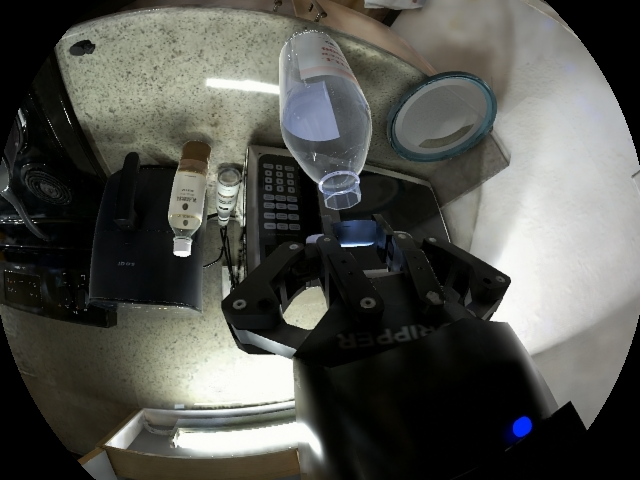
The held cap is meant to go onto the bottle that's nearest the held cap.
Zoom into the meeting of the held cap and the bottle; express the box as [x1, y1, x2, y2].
[300, 180, 400, 280]
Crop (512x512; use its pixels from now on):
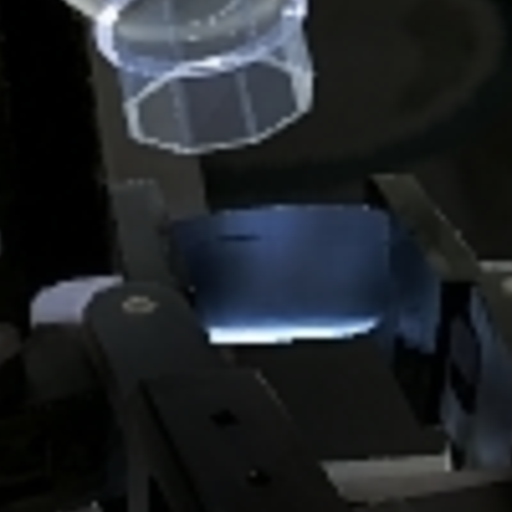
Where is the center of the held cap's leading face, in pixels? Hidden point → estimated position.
[271, 220]
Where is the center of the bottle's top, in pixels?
[220, 107]
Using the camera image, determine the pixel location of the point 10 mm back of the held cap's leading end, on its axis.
[275, 291]
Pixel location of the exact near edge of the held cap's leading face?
[265, 204]
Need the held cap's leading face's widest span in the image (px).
230 px
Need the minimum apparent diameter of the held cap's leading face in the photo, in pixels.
30 px
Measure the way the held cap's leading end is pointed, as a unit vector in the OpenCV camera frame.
[-0.05, -1.00, 0.06]
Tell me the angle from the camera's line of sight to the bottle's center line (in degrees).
62 deg
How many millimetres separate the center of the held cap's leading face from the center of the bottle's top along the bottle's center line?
13.0 mm
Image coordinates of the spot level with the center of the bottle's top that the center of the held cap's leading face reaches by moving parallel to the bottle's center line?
[254, 139]
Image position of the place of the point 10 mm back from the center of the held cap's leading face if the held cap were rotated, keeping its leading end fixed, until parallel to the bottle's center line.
[284, 286]
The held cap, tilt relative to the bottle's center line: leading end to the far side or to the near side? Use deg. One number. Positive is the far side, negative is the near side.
-15
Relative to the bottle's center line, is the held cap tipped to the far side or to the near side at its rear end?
far side
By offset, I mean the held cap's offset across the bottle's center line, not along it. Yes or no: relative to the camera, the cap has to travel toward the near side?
Yes
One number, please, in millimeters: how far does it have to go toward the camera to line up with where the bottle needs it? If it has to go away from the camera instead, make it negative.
+11.7 mm
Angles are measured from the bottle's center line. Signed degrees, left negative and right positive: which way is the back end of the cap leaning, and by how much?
-7°
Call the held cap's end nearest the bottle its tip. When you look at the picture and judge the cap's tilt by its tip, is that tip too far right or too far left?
The tip is too far right.
